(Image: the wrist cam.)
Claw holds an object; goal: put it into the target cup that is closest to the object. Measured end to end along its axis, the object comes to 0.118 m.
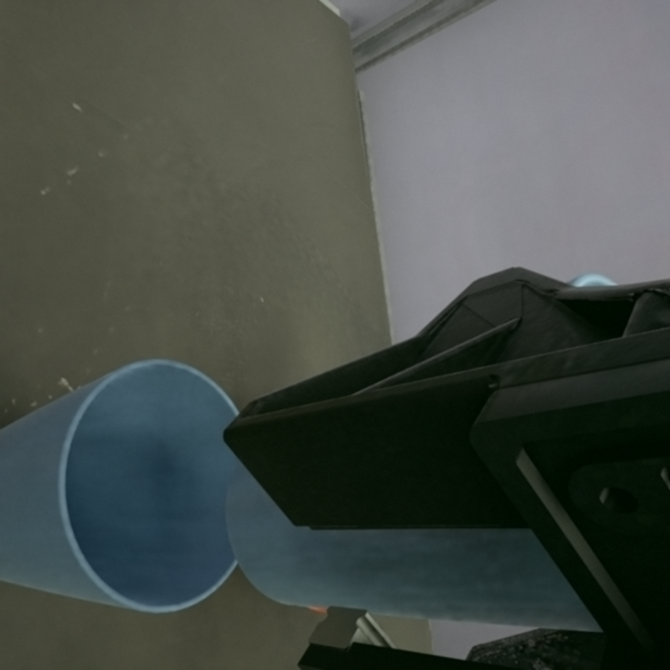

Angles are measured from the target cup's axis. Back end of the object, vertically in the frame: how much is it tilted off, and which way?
5°, up
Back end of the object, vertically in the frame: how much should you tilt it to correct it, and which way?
5°, down
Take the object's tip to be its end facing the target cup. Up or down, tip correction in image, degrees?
Up 5°
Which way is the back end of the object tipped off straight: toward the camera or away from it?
The back end is tipped toward the camera.
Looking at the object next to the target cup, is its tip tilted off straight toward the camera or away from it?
Its tip is tilted off away from the camera.
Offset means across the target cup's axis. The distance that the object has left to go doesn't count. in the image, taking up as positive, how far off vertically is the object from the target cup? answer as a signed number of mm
-16.3 mm
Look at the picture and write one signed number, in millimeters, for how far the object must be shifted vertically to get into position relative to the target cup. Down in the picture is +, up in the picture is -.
-16.3 mm
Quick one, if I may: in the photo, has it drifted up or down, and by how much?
Down, 16.3 mm
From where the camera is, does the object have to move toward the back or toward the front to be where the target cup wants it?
front
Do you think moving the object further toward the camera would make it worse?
No
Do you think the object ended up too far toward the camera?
No
